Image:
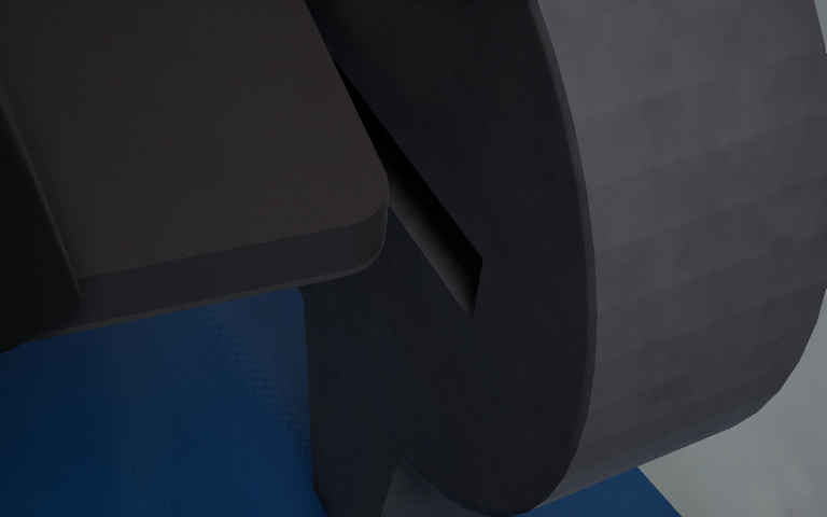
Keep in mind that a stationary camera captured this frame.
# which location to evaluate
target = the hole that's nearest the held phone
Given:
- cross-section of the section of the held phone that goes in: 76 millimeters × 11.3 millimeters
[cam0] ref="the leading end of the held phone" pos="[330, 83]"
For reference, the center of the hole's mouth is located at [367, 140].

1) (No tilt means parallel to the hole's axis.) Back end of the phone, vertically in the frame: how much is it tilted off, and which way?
5.1°, up

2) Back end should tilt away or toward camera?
toward

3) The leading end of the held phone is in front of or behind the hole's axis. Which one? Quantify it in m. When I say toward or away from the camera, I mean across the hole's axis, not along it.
in front, 0.0098 m

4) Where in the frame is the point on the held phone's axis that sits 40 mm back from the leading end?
[93, 122]

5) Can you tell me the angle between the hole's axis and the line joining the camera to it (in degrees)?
68.1°

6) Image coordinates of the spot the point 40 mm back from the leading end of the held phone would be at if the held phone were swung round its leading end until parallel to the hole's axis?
[102, 142]

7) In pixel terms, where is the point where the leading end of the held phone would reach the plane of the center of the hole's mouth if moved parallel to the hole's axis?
[371, 72]

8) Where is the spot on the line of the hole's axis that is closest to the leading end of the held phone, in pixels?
[328, 151]

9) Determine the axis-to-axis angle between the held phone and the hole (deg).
8.5°
